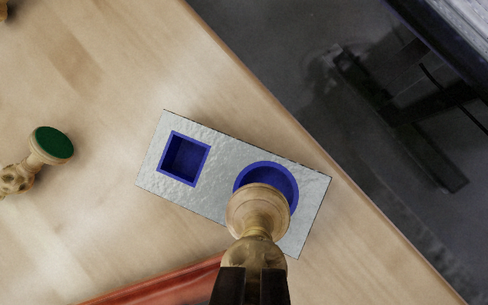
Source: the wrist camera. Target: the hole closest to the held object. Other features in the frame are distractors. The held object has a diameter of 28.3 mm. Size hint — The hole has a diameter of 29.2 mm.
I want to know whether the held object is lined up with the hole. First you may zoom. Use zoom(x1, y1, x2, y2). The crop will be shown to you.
zoom(150, 55, 400, 305)
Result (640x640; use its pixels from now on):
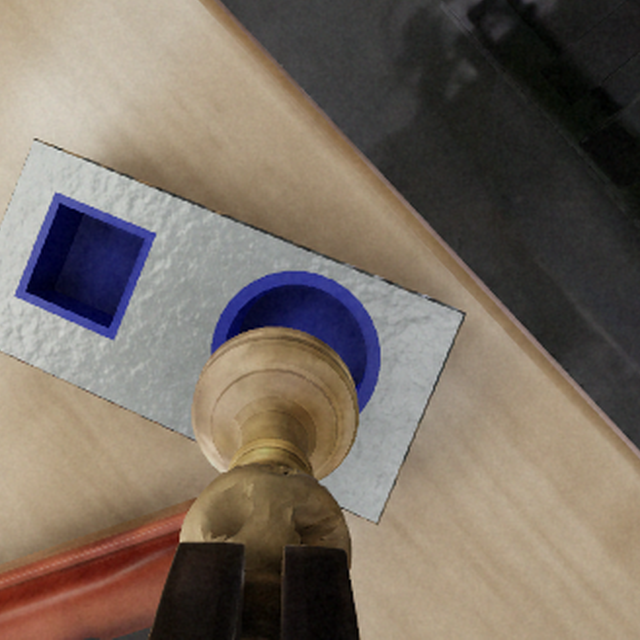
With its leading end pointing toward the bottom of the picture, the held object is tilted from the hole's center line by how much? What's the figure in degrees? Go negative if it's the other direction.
-17
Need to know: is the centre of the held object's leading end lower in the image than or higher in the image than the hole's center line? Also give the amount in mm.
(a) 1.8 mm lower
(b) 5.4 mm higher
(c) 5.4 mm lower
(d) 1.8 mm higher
c
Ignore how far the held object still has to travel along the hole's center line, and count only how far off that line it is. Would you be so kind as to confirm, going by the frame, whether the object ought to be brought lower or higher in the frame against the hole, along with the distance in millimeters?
Higher, 5.4 mm
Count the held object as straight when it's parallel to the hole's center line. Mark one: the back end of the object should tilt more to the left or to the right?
left
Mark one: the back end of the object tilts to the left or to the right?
right
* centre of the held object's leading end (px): [275, 400]
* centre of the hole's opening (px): [294, 355]
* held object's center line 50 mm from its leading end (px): [265, 588]
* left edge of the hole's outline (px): [223, 354]
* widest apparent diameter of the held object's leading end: 162 px
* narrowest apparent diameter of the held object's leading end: 146 px
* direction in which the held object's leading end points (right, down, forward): [0.06, -0.27, 0.96]
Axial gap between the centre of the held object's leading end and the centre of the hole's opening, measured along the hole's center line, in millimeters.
Unclear from nearly end-on: about 10 to 28 mm. A side view would settle it.
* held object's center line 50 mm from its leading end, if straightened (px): [220, 466]
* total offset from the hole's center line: 5.5 mm
